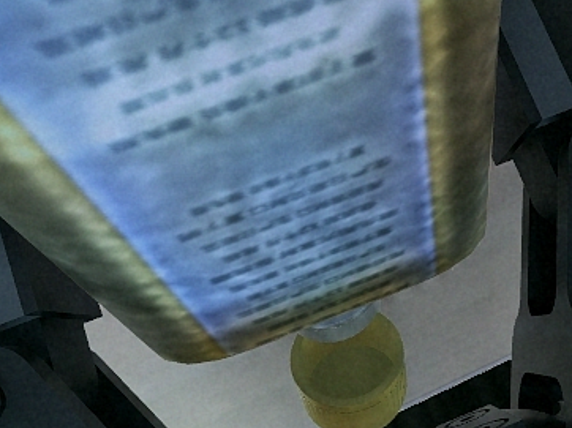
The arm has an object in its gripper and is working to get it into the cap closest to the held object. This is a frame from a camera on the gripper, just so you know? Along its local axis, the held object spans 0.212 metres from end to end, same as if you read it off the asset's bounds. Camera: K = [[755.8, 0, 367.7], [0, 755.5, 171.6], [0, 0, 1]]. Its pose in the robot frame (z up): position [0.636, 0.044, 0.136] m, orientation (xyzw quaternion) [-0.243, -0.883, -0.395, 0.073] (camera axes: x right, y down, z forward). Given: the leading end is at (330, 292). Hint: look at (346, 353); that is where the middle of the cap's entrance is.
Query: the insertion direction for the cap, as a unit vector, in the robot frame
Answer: [0.30, 0.96, 0.00]

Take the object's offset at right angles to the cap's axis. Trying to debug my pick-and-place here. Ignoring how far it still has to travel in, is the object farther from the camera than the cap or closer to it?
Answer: Farther

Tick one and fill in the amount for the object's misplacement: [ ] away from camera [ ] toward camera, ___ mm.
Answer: Away from camera, 2.8 mm

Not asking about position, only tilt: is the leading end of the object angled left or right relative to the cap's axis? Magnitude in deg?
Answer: right, 3°

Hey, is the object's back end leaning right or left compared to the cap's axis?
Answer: left

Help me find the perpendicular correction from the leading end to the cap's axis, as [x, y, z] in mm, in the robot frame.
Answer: [-0.1, 0.0, 2.8]

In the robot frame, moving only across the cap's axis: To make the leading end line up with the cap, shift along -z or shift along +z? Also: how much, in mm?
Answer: +z, 2.8 mm

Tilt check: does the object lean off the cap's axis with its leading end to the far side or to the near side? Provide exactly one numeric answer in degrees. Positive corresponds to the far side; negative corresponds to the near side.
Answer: 12

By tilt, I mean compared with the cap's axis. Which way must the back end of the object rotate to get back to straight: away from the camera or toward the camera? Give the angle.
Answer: Away from the camera, 12°
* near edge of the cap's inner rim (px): (356, 397)
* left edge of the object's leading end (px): (279, 306)
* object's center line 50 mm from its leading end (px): (290, 192)
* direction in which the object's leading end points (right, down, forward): [0.11, 0.51, 0.85]

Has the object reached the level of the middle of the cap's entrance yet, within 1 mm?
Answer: no
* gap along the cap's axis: 24.4 mm
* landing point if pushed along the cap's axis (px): (342, 345)
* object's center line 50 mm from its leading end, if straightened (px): (297, 146)
